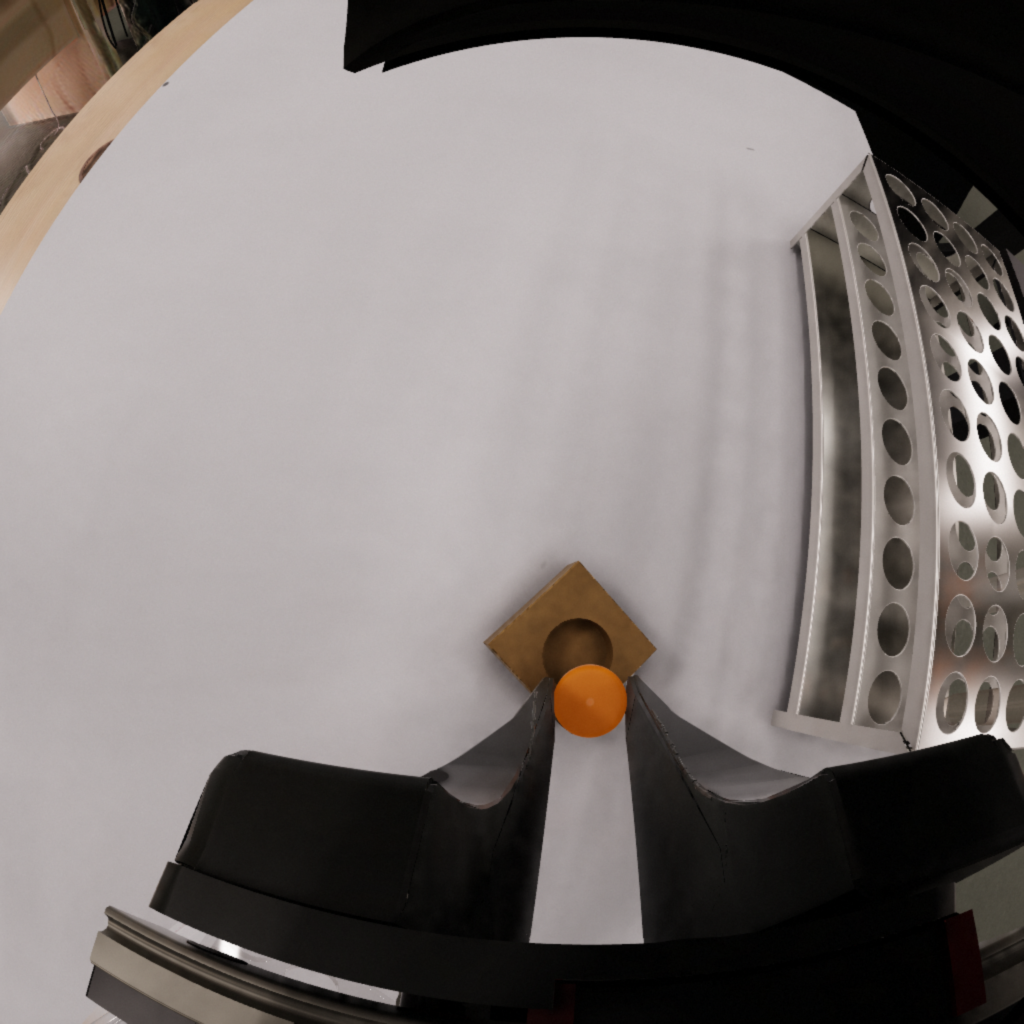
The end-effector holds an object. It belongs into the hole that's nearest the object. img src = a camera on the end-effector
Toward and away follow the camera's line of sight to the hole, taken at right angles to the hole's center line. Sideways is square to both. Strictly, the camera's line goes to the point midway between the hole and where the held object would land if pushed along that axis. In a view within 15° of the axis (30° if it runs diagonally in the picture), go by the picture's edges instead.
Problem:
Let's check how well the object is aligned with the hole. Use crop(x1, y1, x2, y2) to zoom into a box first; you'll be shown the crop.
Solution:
crop(400, 540, 690, 830)
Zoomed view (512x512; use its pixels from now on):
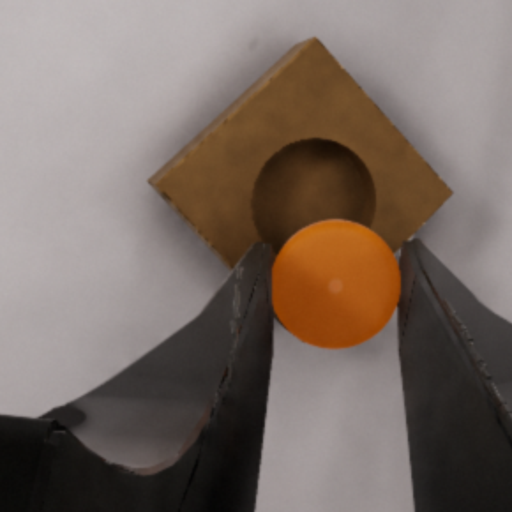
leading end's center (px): (334, 280)
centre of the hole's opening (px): (314, 202)
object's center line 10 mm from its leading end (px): (335, 285)
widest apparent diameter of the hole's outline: 129 px
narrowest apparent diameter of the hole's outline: 123 px
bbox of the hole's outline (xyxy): [251, 138, 375, 266]
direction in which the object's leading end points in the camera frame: [0.13, 0.27, 0.95]
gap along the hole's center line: 9 mm
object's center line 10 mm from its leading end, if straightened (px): (353, 289)
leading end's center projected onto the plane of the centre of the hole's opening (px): (320, 274)
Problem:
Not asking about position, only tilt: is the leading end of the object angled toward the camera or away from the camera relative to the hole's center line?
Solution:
away
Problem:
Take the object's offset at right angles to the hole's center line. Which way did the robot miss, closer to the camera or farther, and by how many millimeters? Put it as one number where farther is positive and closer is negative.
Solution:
+6 mm
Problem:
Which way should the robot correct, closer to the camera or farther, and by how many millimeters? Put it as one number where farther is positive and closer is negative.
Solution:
-6 mm
